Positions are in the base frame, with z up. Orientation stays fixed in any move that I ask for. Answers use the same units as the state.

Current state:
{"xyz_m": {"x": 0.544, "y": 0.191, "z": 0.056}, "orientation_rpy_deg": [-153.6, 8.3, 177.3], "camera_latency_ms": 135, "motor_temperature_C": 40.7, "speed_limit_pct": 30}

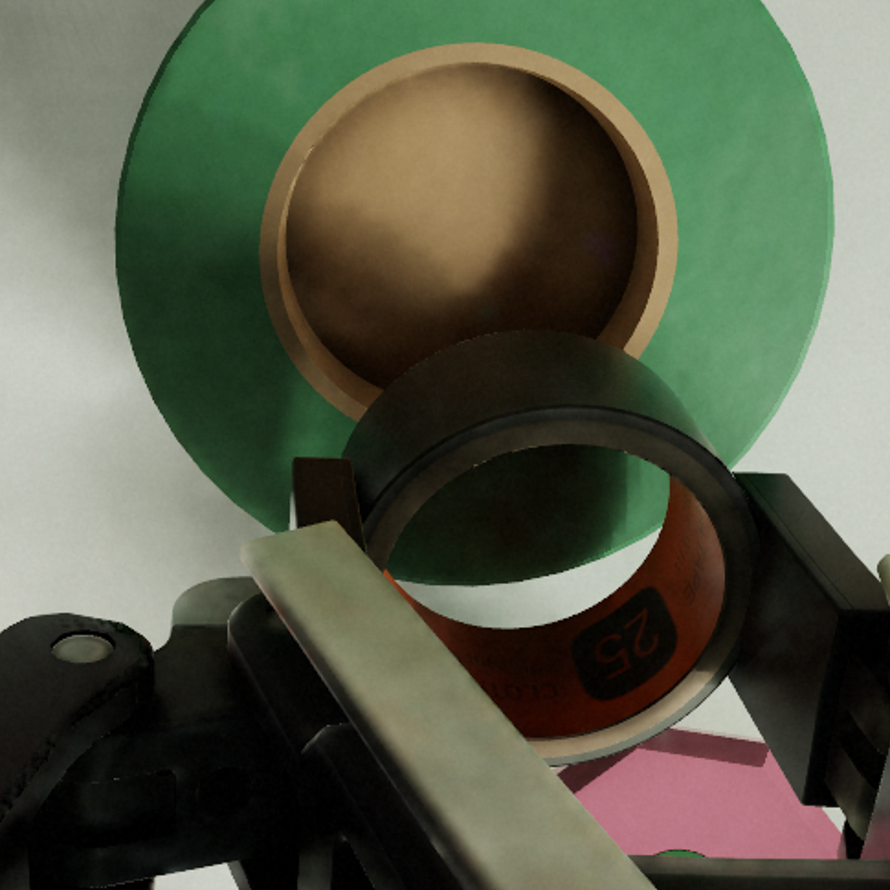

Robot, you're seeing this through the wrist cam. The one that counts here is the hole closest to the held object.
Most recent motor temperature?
40.7 C
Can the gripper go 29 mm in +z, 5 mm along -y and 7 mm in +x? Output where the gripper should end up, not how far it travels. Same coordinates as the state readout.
{"x": 0.551, "y": 0.186, "z": 0.085}
